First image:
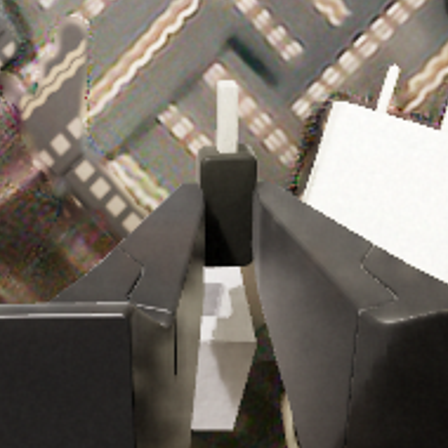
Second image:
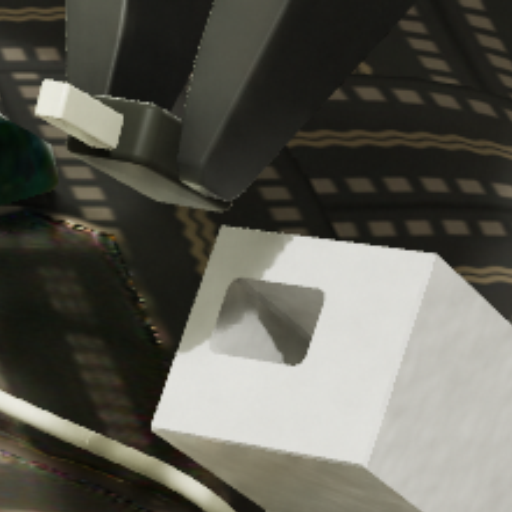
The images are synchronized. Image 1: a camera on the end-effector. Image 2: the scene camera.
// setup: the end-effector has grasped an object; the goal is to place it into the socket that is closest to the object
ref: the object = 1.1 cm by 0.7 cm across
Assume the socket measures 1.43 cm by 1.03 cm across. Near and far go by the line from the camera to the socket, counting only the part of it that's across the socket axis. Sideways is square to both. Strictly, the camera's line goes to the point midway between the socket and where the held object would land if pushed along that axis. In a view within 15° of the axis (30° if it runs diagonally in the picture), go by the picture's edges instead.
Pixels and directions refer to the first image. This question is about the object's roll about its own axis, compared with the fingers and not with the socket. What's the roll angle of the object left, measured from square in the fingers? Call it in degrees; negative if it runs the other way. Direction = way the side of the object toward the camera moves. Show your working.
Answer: Across its leading end, its midline runs from (198, 260) to (251, 257)
Square in the fingers, that would run from (198, 259) to (251, 259)
So it's rolled about 4° right
=> -4
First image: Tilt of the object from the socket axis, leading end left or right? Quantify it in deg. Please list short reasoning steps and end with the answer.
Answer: Leading end at (224, 259)
30 mm back along its center line: (227, 119)
If it were straight, that would be at (253, 131)
The difference has a component of 28.8 px left
At about 5.48 px/mm, that's 28.8 / 5.48 = 5.3 mm
Its back end leans asin(5.3 / 30) = 10° that way, so its leading end points right
=> 10 deg right
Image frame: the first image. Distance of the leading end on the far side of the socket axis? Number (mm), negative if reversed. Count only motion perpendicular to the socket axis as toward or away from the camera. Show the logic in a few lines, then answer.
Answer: The first image: leading end at (224, 259), socket at (200, 298)
The second image: leading end at (201, 180), socket at (266, 321)
Let g be the gap along the axis, d the offset away from the first image's camera, and s the offset to the right in the first image
s ≈ 3.4 mm
In the first image it looks 8.4 mm out along the axis: 0.7 g + 0.71 d - 0.01 s = 8.4
In the second image it looks -8.0 mm across the axis (down is positive): 0.99 d + 0.16 s = -8.0
Solving: g = 20.8 mm, d = -8.6 mm
=> -8.6
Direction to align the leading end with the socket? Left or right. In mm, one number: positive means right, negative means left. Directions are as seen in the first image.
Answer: -3.4
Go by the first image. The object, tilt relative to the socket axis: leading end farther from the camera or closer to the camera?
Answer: Closer
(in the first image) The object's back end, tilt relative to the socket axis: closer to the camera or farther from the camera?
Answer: Farther
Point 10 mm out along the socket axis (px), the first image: (206, 266)
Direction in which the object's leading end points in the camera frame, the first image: [0.00, 0.96, 0.28]
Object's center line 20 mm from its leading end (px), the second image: (124, 135)
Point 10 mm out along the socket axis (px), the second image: (227, 288)
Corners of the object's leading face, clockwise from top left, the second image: (168, 145), (249, 158), (234, 216), (153, 201)
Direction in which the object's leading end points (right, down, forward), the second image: [0.37, 0.17, 0.91]
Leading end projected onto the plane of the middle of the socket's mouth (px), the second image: (284, 251)
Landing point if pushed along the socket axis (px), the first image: (208, 331)
